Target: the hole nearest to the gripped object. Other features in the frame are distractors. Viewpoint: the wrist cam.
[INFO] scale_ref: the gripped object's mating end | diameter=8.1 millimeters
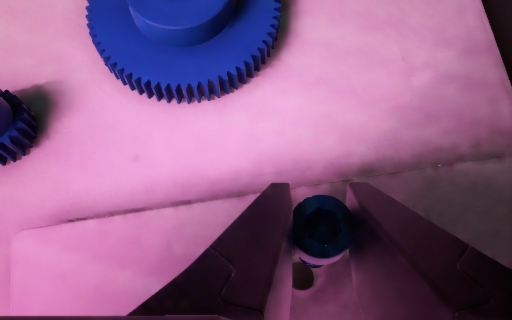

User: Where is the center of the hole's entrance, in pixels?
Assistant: x=301, y=272

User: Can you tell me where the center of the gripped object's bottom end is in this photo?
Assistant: x=314, y=251

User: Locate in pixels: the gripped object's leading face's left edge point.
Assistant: x=297, y=251

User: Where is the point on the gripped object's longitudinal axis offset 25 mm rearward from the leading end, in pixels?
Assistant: x=321, y=229

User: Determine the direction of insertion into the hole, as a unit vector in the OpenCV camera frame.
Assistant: [0.01, 0.33, 0.94]

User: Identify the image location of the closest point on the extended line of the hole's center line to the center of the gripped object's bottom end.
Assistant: x=304, y=267

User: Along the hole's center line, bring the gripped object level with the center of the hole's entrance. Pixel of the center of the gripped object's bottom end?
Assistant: x=310, y=257

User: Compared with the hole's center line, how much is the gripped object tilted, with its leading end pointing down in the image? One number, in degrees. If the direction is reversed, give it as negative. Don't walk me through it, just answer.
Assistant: 1

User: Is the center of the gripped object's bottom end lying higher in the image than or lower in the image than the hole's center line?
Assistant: Higher

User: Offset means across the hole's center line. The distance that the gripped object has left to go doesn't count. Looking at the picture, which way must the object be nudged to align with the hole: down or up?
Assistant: Down

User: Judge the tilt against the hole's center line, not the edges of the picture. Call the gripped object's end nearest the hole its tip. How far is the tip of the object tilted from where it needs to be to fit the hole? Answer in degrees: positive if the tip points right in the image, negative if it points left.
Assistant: +2°
